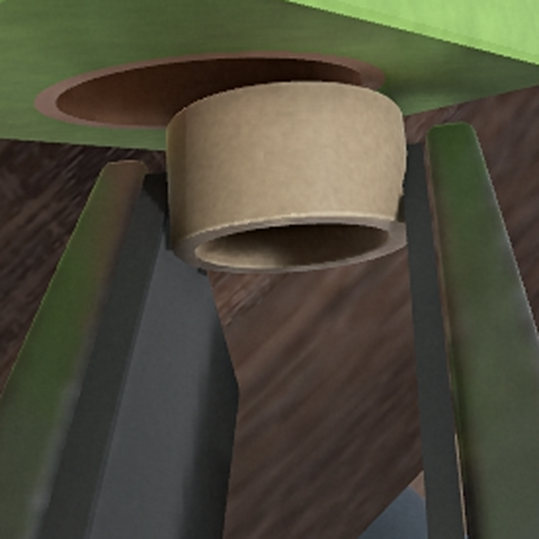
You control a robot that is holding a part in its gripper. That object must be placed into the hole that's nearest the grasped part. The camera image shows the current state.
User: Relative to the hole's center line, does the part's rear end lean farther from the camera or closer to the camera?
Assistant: Closer
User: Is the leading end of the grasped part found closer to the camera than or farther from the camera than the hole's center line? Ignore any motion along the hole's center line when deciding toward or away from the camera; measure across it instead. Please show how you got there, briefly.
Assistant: Leading end at (284, 125), hole at (210, 96)
Gap along the axis ≈ 2.2 mm
Pushed straight in, it lands at (281, 99)
Its miss has a component of 9.2 px farther from the camera
Scale that way ≈ 2.34 px/mm
Offset = 9.2 / 2.34 = 3.9 mm
=> Farther
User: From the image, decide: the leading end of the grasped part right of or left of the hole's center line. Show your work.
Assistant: Leading end at (284, 125), hole at (210, 96)
Gap along the axis ≈ 2.2 mm
Pushed straight in, it lands at (281, 99)
Its miss has a component of 71.1 px right
Scale that way ≈ 11.69 px/mm
Offset = 71.1 / 11.69 = 6.1 mm
=> Right
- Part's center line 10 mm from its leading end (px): (293, 236)
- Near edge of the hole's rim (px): (200, 59)
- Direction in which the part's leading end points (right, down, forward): [-0.09, -0.93, 0.35]
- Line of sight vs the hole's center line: 78 degrees
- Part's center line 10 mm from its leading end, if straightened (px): (294, 239)
